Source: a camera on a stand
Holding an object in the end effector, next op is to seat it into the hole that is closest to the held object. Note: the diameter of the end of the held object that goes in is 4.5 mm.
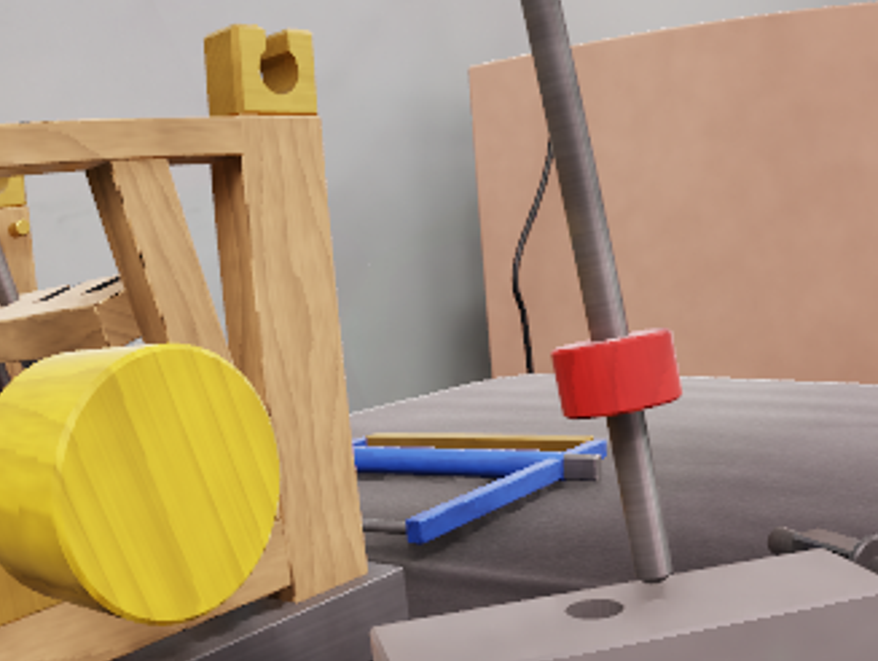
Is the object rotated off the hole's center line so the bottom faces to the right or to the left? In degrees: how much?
7.4° right
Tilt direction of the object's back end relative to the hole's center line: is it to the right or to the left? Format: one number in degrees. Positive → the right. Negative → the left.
-7.4
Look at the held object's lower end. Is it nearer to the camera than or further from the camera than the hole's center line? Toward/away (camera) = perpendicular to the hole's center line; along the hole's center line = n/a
Further
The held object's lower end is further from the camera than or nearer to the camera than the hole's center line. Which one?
Further
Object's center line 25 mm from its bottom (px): [616, 372]
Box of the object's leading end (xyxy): [636, 574, 673, 586]
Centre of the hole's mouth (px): [594, 609]
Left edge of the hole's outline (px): [565, 610]
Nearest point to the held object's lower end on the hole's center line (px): [593, 593]
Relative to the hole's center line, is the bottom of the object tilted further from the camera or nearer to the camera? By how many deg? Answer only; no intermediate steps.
2.4° nearer
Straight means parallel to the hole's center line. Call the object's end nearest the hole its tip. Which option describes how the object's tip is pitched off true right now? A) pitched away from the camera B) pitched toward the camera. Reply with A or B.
B
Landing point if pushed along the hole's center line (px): [656, 596]
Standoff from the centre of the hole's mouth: 2 mm
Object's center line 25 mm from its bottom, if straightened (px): [645, 370]
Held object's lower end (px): [655, 580]
